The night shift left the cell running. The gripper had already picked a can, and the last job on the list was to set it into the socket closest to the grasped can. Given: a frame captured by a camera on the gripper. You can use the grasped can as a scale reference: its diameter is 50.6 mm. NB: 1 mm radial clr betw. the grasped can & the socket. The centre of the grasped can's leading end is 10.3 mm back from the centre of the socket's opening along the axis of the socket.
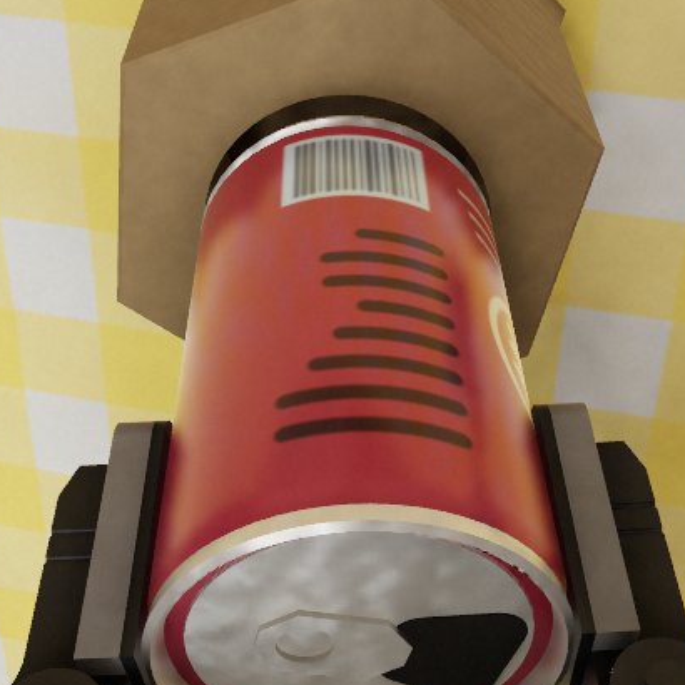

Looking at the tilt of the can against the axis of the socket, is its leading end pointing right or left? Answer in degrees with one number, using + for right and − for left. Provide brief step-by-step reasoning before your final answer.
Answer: Leading end at (347, 245)
50 mm back along its center line: (354, 448)
If it were straight, that would be at (349, 445)
The difference has a component of 5.5 px right
At about 7.11 px/mm, that's 5.5 / 7.11 = 0.8 mm
Its tail end leans asin(0.8 / 50) = 1° that way, so its leading end points left
=> -1
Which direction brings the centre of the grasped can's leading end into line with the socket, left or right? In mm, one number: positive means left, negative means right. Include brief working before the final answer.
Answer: Leading end at (347, 245), socket at (349, 230)
Gap along the axis ≈ 10.3 mm
Pushed straight in, it lands at (347, 213)
Its miss has a component of 1.3 px left
Scale that way ≈ 5.45 px/mm
Offset = 1.3 / 5.45 = 0.2 mm
=> -0.2
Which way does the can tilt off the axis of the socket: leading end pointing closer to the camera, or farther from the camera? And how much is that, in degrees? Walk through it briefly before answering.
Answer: If it were straight, the can would be seen about 33° from end-on
It's seen about 34° from end-on
Its tail end leans 34 - 33 = 1° farther from the camera, so its leading end points closer to the camera
=> 1° closer
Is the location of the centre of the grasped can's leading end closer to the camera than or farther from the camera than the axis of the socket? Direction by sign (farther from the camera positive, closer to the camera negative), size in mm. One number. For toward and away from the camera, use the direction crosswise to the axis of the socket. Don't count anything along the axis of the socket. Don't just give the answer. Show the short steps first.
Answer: Leading end at (347, 245), socket at (349, 230)
Gap along the axis ≈ 10.3 mm
Pushed straight in, it lands at (347, 213)
Its miss has a component of 16.4 px closer to the camera
Scale that way ≈ 4.71 px/mm
Offset = 16.4 / 4.71 = 3.5 mm
=> -3.5
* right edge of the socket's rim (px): (490, 230)
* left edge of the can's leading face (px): (203, 246)
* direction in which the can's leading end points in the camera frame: [-0.06, -0.71, 0.70]
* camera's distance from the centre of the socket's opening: 19.5 cm
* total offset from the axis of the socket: 3.5 mm
